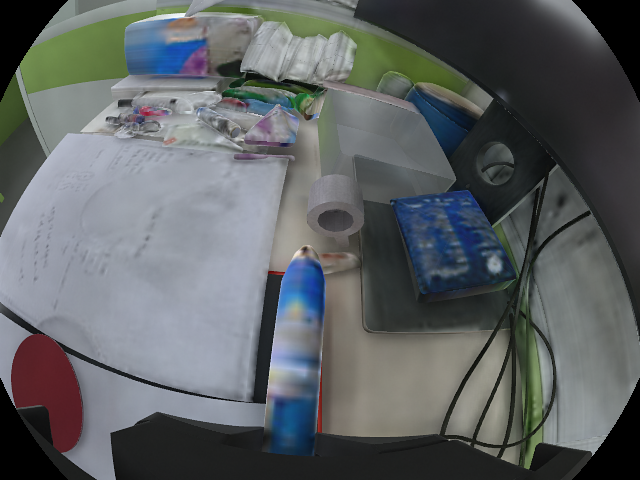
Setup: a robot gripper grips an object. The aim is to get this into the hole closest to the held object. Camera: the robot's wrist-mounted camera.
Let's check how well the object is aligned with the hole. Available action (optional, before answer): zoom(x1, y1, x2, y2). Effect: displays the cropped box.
zoom(150, 110, 470, 430)
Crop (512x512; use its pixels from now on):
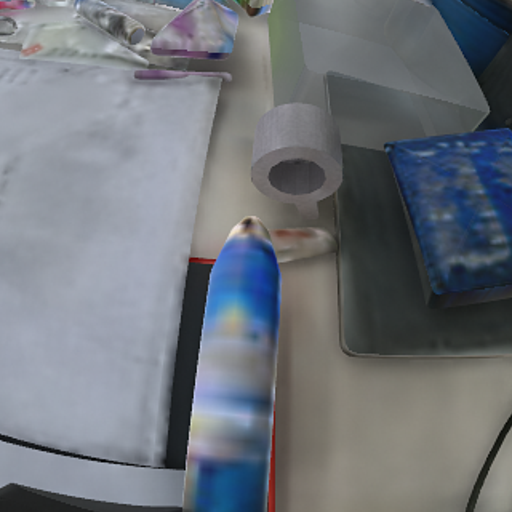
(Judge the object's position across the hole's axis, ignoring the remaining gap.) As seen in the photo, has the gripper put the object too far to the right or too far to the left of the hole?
It has put it too far to the left.
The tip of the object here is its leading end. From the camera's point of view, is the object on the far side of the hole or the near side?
The near side
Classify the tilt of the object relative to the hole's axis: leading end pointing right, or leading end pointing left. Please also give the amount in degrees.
right, 1 degree
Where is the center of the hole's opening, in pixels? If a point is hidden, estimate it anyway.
(296, 177)
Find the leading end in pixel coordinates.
(252, 220)
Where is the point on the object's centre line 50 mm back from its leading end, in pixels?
(237, 357)
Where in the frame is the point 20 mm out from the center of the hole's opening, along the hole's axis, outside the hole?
(296, 216)
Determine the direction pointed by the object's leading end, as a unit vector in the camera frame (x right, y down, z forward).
[0.07, -0.83, 0.56]
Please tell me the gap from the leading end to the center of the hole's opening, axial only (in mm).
31.4 mm
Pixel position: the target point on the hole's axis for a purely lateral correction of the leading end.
(295, 240)
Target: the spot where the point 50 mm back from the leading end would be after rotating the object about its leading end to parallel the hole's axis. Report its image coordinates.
(240, 358)
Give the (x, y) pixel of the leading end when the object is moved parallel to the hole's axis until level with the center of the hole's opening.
(258, 155)
